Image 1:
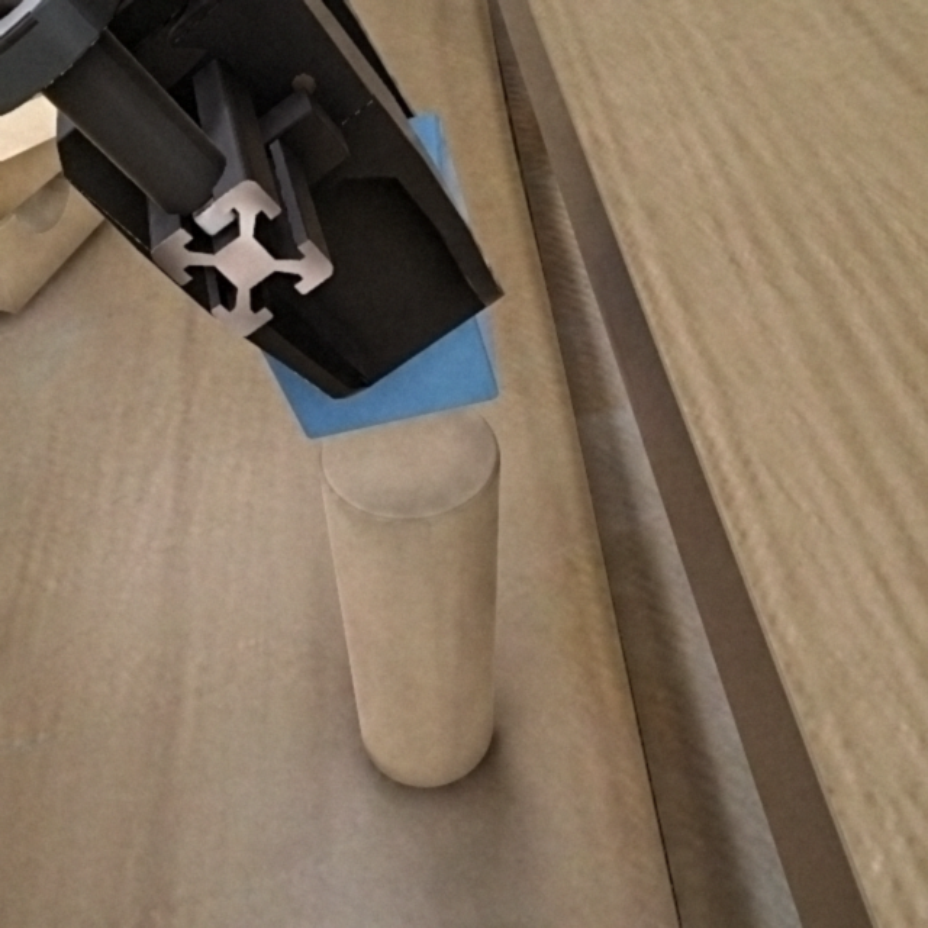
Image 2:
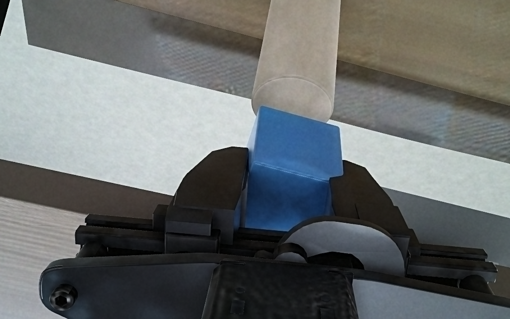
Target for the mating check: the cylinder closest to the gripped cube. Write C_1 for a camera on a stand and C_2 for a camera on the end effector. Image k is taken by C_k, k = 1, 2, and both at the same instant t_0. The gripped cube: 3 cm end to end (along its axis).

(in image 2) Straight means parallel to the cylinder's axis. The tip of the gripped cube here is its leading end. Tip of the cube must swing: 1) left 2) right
2
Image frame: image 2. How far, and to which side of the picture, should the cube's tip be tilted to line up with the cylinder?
3° to the right
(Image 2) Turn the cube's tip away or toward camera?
toward
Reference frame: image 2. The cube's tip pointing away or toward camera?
away
